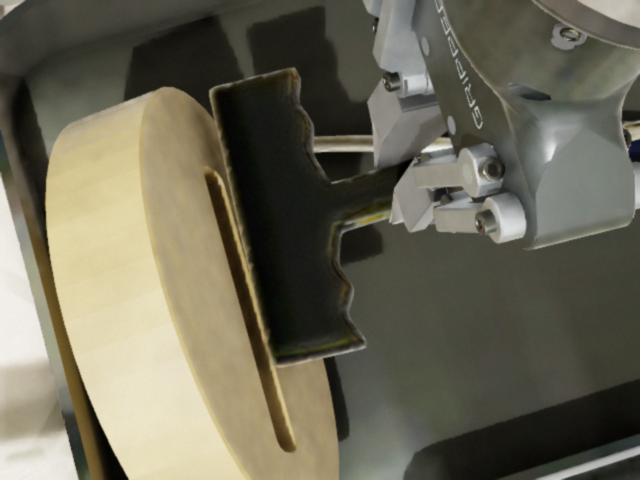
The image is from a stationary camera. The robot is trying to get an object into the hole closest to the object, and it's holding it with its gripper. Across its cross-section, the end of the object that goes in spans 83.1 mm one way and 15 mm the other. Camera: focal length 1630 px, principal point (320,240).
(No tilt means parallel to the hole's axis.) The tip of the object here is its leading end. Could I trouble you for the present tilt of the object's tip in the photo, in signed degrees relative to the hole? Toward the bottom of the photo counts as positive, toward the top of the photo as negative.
-5°

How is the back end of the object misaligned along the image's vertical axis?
Tilted down

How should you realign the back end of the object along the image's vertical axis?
Tilt it up

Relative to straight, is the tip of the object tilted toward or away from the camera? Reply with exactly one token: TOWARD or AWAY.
TOWARD

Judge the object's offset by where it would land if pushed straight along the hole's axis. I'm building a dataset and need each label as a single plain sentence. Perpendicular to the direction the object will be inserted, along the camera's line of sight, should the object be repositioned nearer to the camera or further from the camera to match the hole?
It should be repositioned nearer to the camera.

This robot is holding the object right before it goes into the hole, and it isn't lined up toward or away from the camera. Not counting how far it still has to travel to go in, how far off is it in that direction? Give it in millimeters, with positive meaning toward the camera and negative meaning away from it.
-5.7 mm

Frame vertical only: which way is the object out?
Toward the top
